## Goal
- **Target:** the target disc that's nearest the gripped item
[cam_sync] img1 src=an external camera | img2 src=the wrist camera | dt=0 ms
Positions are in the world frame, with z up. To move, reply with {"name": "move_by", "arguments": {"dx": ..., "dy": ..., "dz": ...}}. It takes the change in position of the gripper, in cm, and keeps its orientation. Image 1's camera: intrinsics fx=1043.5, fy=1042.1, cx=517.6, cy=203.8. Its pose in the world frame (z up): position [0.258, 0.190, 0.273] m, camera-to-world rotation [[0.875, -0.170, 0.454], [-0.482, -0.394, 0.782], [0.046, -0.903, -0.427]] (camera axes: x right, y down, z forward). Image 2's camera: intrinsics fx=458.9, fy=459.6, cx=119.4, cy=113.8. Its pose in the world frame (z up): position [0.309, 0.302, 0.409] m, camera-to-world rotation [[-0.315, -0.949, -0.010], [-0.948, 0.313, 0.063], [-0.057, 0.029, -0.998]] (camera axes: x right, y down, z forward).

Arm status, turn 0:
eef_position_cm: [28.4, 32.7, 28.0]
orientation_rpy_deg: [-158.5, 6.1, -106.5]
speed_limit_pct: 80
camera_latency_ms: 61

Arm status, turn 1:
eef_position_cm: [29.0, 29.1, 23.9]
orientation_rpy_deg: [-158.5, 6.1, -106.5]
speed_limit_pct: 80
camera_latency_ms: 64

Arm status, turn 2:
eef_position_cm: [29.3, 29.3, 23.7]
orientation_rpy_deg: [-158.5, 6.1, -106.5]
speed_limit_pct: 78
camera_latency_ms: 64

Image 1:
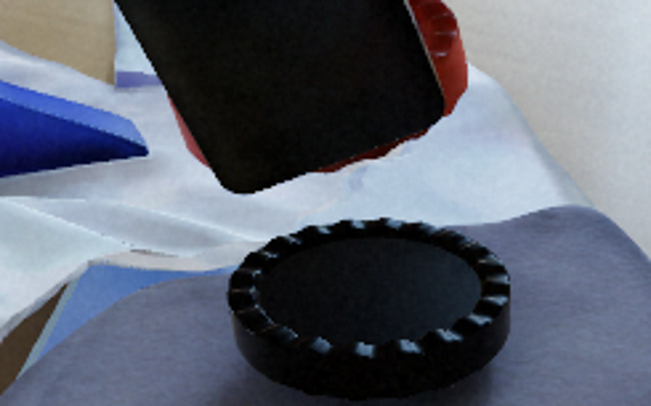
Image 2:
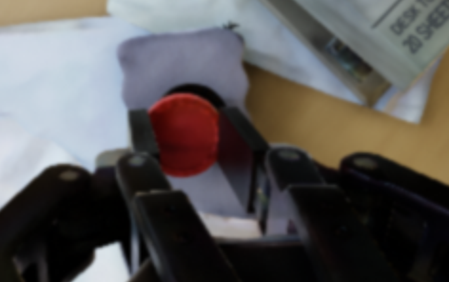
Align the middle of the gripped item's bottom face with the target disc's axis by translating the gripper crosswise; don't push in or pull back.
{"name": "move_by", "arguments": {"dx": 0.2, "dy": -0.7, "dz": 0.0}}
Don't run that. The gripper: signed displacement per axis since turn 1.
[0.3, 0.2, -0.2]
